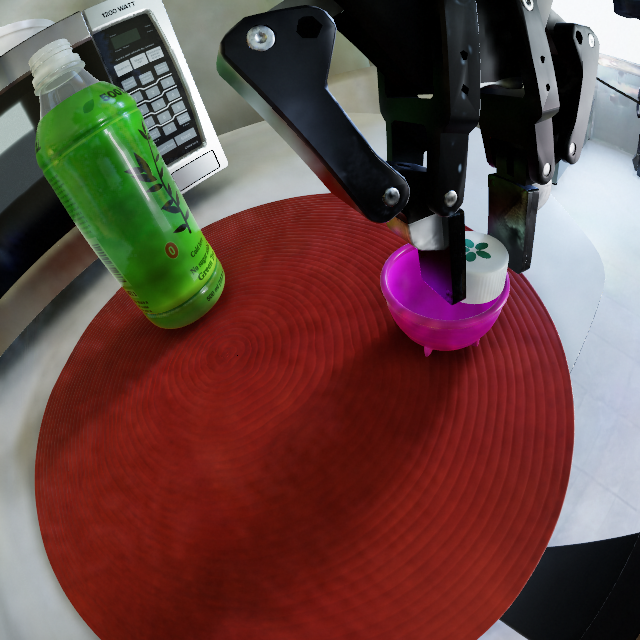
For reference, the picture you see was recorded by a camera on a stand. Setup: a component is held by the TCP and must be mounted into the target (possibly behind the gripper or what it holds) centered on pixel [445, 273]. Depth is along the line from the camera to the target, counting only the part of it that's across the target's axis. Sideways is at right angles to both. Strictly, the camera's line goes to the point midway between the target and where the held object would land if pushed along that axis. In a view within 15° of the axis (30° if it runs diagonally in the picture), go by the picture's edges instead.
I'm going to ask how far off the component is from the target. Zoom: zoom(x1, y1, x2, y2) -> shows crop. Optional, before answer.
zoom(300, 130, 580, 410)
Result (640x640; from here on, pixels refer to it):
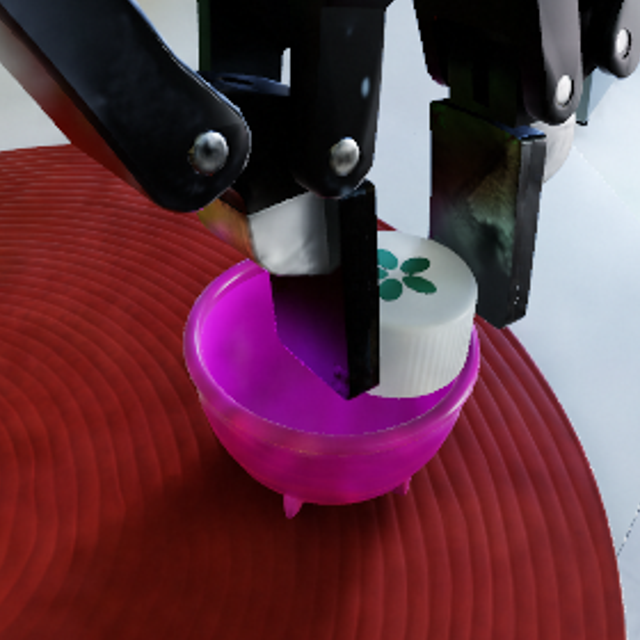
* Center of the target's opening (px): [332, 327]
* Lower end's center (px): [389, 343]
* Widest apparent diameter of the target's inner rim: 268 px
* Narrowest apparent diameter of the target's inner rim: 183 px
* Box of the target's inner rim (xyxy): [198, 248, 465, 431]
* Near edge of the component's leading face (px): [387, 400]
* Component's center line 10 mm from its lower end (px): [394, 301]
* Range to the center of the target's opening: 14.5 cm
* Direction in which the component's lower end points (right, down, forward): [0.24, 0.66, 0.71]
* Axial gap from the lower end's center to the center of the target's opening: 2 mm
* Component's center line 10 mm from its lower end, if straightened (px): [394, 302]

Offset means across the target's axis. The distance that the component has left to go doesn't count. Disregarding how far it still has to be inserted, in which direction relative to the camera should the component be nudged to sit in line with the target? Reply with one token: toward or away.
away

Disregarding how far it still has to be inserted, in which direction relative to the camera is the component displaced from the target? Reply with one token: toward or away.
toward

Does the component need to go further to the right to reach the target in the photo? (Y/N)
N

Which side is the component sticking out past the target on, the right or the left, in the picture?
right

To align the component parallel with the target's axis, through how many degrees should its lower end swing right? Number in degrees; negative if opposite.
0
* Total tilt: 2°
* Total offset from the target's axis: 12 mm
